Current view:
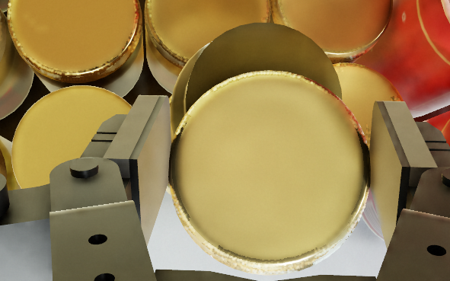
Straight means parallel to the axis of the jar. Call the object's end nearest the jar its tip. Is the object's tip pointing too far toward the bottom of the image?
Yes

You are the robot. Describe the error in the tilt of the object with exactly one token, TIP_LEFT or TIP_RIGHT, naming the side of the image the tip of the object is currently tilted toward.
TIP_RIGHT

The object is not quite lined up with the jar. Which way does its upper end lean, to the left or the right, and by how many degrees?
To the left, 10°

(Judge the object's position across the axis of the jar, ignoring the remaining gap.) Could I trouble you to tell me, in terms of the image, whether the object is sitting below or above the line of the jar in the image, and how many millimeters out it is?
Below, 20.9 mm

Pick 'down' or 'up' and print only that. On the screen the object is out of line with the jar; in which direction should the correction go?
up

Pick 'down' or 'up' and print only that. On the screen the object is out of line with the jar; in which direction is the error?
down
